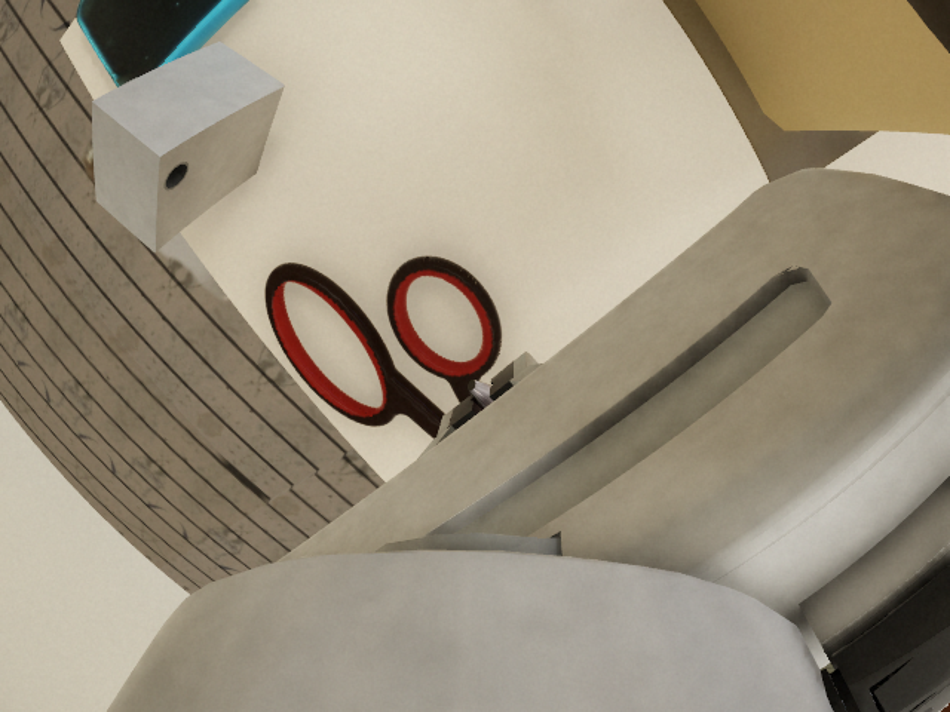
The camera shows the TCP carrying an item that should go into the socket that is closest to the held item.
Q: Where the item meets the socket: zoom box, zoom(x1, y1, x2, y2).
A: zoom(20, 0, 570, 550)
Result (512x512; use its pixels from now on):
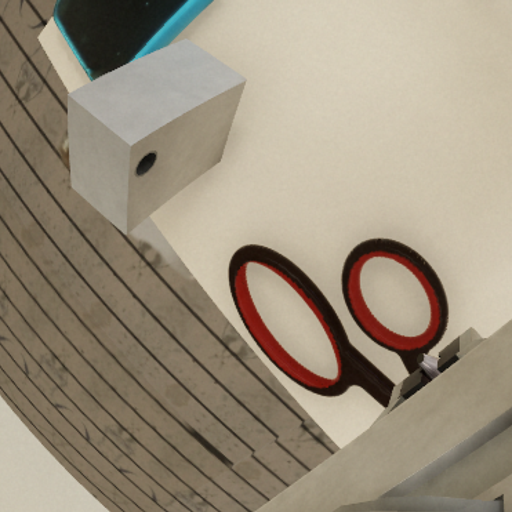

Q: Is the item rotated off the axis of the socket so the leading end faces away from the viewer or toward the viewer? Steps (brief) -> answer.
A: If it were straight, the item would be seen about 103° from end-on
It's seen about 133° from end-on
Its rear end leans 133 - 103 = 30° away from the viewer, so its leading end points toward the viewer
=> toward

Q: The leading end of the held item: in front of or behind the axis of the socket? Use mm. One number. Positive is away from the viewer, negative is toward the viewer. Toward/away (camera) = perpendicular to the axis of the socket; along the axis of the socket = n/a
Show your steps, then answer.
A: Leading end at [420, 358], socket at [146, 163]
Gap along the axis ≈ 116.0 mm
Pushed straight in, it lands at [151, 151]
Its miss has a component of 3.7 px toward the viewer
Scale that way ≈ 1.32 px/mm
Offset = 3.7 / 1.32 = 2.8 mm
=> -2.8

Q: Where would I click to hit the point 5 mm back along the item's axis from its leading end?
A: [429, 364]

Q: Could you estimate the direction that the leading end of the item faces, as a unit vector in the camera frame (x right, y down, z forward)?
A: [-0.60, -0.44, -0.66]

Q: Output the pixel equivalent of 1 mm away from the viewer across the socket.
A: 1.3
